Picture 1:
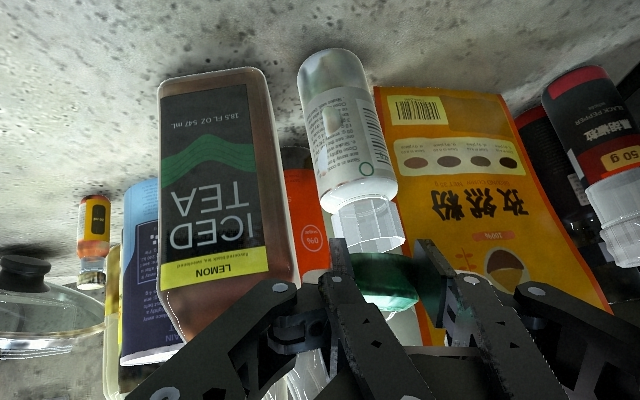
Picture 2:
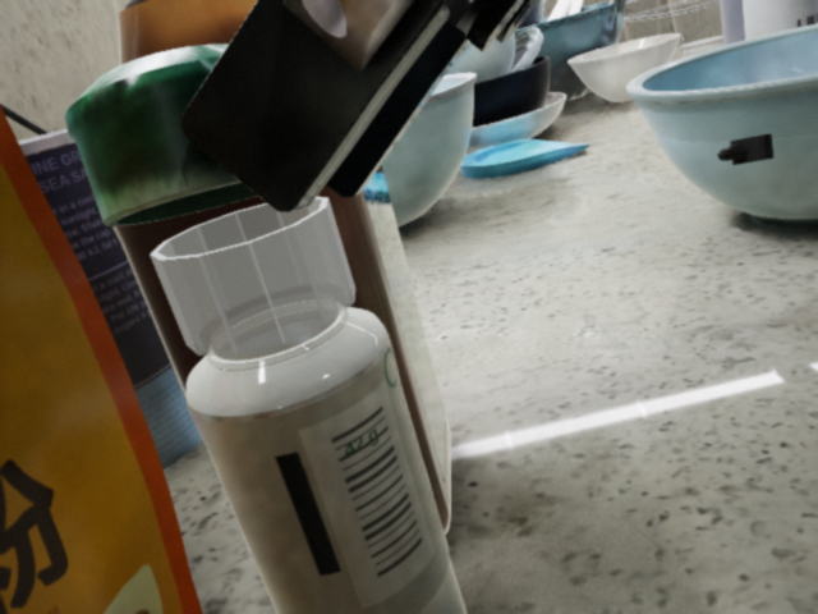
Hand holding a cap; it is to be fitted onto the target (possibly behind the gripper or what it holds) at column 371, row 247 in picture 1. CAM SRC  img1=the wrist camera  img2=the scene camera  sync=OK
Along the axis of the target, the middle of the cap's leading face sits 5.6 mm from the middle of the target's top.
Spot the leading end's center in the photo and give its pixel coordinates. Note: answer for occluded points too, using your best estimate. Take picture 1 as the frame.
[374, 260]
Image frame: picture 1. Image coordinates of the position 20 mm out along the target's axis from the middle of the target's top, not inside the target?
[381, 288]
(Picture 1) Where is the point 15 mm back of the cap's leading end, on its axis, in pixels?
[374, 291]
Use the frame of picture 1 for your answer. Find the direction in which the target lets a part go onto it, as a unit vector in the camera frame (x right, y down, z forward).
[-0.18, -0.91, 0.37]
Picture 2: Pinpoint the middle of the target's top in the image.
[242, 225]
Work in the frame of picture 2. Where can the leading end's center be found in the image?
[217, 199]
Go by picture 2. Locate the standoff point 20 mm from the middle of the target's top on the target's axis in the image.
[203, 116]
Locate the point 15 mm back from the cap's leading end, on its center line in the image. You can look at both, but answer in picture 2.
[191, 117]
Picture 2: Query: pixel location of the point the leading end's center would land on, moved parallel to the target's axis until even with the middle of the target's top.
[227, 229]
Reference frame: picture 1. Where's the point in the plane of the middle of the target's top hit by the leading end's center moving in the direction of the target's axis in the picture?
[371, 249]
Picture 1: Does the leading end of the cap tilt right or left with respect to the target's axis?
Right
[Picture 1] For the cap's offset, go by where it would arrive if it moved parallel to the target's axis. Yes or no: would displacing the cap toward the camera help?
Yes
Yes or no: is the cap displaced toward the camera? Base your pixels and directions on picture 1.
No
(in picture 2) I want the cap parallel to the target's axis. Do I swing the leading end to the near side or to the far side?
Far side
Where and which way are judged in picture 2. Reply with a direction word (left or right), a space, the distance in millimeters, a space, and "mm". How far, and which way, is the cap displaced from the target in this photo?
left 3 mm
